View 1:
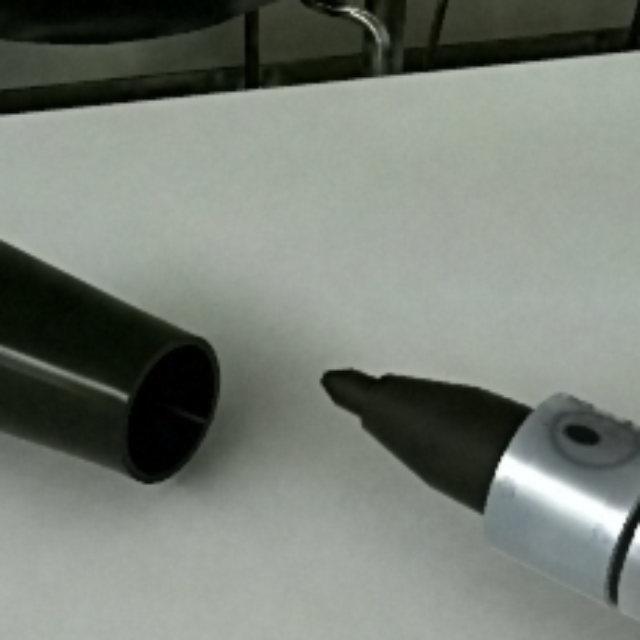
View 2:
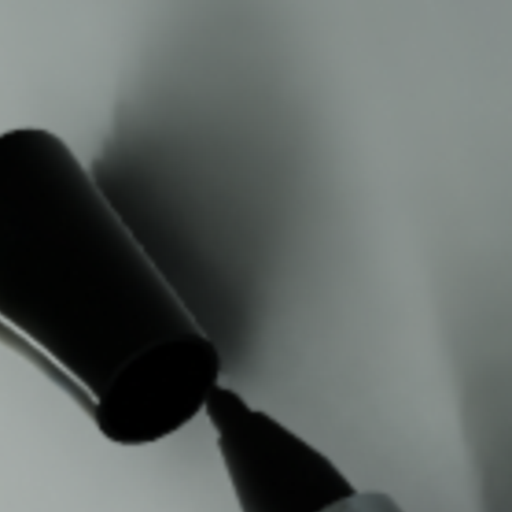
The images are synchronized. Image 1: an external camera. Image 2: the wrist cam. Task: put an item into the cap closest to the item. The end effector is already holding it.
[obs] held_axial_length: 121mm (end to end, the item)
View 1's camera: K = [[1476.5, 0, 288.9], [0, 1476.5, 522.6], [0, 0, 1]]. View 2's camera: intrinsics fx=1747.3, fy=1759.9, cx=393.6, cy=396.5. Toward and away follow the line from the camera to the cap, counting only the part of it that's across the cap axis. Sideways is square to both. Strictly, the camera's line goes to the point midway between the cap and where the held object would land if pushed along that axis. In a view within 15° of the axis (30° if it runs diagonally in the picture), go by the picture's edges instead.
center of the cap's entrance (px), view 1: [171, 410]
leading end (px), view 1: [323, 377]
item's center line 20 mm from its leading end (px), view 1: [495, 456]
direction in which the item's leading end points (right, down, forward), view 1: [-0.78, -0.41, 0.47]
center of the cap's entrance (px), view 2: [158, 389]
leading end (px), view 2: [209, 389]
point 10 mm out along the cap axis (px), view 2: [203, 446]
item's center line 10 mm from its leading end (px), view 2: [259, 454]
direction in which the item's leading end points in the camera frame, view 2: [-0.56, -0.66, 0.51]
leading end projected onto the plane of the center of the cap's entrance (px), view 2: [156, 323]
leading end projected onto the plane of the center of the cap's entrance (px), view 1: [230, 340]

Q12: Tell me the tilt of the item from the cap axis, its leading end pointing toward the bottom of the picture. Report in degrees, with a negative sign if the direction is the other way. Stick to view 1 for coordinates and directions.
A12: -3

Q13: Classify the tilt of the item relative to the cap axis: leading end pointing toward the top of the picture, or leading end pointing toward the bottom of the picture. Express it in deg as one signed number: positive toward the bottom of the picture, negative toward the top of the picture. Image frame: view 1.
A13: -3

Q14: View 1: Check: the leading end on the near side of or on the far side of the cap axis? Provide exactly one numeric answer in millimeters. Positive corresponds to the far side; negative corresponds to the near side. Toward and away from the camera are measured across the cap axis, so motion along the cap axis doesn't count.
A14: 5.3

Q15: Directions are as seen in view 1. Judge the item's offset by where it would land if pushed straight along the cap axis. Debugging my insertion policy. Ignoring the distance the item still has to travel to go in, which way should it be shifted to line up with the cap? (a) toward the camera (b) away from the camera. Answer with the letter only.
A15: a

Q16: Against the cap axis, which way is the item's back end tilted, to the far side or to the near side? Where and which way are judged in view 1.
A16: near side

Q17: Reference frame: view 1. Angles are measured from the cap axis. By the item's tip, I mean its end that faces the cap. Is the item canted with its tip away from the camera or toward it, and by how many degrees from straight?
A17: Tip away from the camera, 2°
